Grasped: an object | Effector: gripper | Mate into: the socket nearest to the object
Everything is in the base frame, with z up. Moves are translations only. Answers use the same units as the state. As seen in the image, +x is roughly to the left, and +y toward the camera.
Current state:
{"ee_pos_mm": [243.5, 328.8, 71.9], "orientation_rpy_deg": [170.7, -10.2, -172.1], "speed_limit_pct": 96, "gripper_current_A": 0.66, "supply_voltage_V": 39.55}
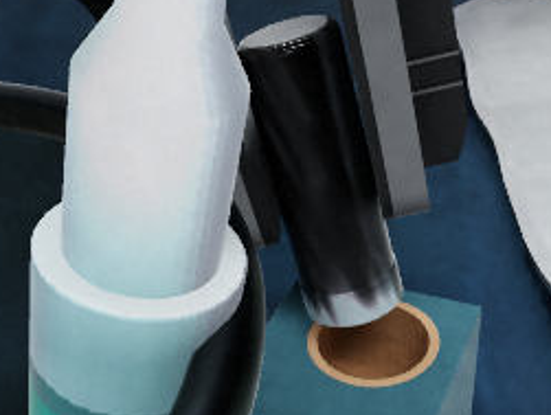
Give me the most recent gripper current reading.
0.66 A

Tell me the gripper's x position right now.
243.5

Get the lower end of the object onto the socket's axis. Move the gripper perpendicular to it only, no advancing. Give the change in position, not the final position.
[-3.0, 4.3, 0.0]

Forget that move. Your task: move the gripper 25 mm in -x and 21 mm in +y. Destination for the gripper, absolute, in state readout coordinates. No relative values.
[218.5, 349.8, 71.9]
